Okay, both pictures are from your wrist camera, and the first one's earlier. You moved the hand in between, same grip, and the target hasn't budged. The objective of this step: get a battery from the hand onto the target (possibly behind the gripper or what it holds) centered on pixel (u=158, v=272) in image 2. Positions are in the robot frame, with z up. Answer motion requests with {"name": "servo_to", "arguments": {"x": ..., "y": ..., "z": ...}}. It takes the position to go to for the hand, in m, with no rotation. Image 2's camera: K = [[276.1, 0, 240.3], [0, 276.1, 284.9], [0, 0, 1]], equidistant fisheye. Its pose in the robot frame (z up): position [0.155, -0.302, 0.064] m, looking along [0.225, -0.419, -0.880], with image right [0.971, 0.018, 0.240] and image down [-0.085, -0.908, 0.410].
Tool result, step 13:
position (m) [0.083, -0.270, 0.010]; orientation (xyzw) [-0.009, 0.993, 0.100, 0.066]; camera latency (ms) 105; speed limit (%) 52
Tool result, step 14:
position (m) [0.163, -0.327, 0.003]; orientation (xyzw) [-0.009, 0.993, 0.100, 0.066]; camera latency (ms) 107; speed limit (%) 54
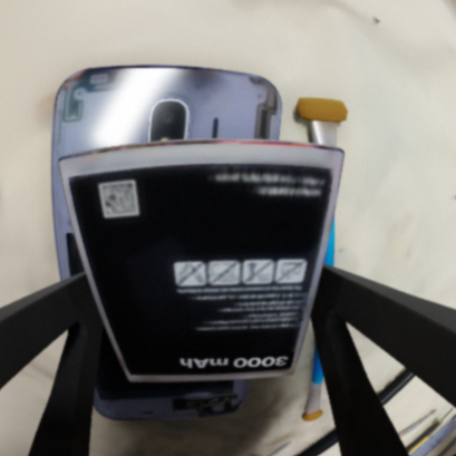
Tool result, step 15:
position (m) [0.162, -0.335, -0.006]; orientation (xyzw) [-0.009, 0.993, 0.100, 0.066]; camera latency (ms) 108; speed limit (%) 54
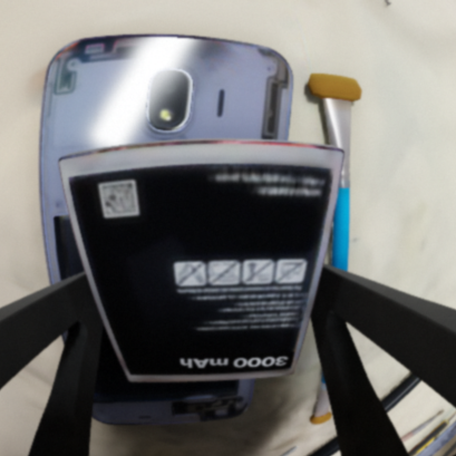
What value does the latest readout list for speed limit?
54%

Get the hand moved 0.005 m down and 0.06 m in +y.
{"name": "servo_to", "arguments": {"x": 0.162, "y": -0.275, "z": -0.011}}

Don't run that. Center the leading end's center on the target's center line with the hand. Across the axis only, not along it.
{"name": "servo_to", "arguments": {"x": 0.149, "y": -0.335, "z": -0.006}}
